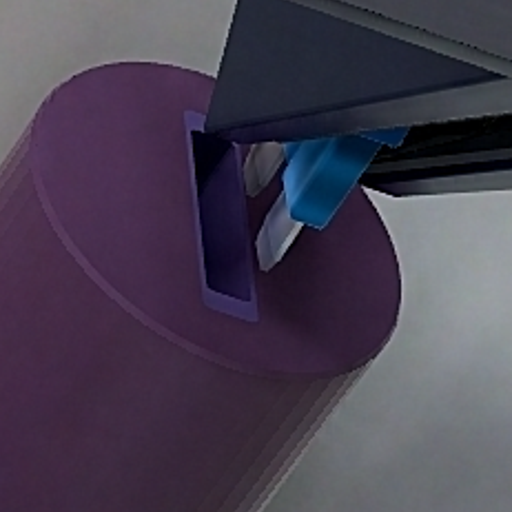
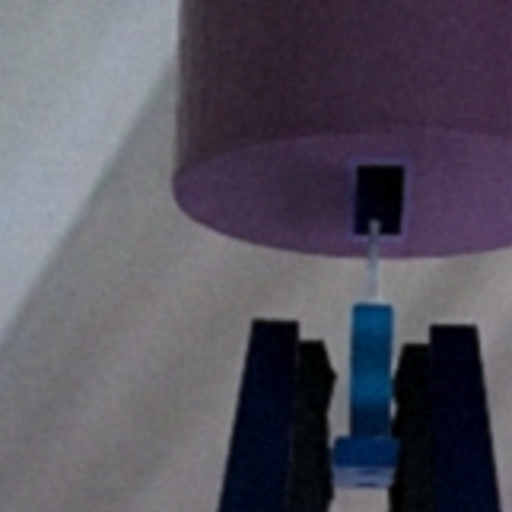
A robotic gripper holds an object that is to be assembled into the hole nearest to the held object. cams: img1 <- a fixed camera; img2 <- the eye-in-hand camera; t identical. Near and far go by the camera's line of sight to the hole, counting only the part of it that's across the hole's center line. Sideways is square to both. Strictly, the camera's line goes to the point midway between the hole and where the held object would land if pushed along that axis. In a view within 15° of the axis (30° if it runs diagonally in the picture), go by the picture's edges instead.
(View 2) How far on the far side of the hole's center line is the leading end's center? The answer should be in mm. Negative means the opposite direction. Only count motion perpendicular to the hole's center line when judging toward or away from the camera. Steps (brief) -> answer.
View 2: leading end at (373, 237), hole at (378, 202)
View 1: leading end at (254, 219), hole at (220, 214)
Let g be the gap along the axis, d the offset away from view 2's camera, and s the offset to the right in view 2
s ≈ -0.3 mm
In view 2 it looks 2.8 mm out along the axis: 0.95 g + 0.3 d = 2.8
In view 1 it looks 2.4 mm across the axis (right is positive): -0.46 d - 0.89 s = 2.4
Solving: g = 4.4 mm, d = -4.6 mm
=> -4.6
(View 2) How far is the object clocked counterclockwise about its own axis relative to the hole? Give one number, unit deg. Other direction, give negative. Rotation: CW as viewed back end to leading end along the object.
-1
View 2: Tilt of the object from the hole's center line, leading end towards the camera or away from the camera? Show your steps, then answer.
Leading end at (373, 237)
10 mm back along its center line: (370, 364)
If it were straight, that would be at (370, 362)
The difference has a component of 2.9 px away from the camera
At about 3.05 px/mm, that's 2.9 / 3.05 = 1.0 mm
Its back end leans asin(1.0 / 10) = 6° that way, so its leading end points towards the camera
=> towards
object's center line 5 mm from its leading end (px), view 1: (283, 173)
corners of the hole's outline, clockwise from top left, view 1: (190, 127), (234, 142), (251, 303), (206, 288)
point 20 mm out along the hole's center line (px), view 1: (340, 46)
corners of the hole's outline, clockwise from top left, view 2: (352, 165), (405, 165), (401, 235), (353, 234)
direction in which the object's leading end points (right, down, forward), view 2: [0.04, -0.99, 0.14]
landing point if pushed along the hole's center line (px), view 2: (374, 184)
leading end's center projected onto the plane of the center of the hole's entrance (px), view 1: (228, 255)
